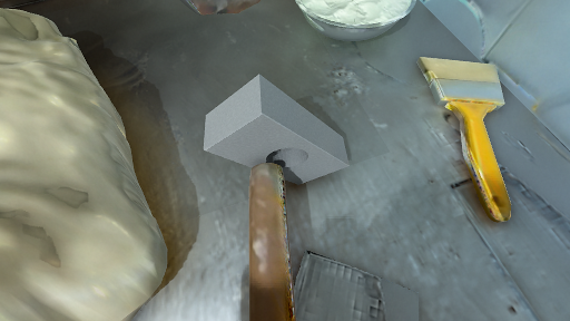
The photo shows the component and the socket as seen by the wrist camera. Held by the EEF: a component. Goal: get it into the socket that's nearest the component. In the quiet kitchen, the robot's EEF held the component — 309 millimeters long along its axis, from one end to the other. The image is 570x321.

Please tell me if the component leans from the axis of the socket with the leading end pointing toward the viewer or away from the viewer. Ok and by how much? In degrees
away, 1°
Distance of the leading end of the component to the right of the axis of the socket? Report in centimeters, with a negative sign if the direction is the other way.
-1.7
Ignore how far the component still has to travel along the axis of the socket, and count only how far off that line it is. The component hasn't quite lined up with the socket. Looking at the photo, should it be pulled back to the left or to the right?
It should be pulled back to the right.
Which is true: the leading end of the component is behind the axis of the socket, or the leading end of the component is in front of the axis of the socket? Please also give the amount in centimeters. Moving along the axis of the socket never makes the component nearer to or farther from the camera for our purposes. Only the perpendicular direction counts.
behind, 1.0 cm
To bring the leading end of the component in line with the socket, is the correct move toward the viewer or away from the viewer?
toward
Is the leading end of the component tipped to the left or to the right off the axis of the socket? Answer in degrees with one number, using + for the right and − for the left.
0
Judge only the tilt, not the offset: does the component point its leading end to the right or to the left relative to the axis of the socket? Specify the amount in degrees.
0°
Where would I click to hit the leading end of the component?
(266, 167)
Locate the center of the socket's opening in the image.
(287, 158)
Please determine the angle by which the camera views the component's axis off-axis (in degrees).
64°
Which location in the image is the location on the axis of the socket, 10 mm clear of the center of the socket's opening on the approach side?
(288, 170)
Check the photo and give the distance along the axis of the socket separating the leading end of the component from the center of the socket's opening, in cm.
0.2 cm
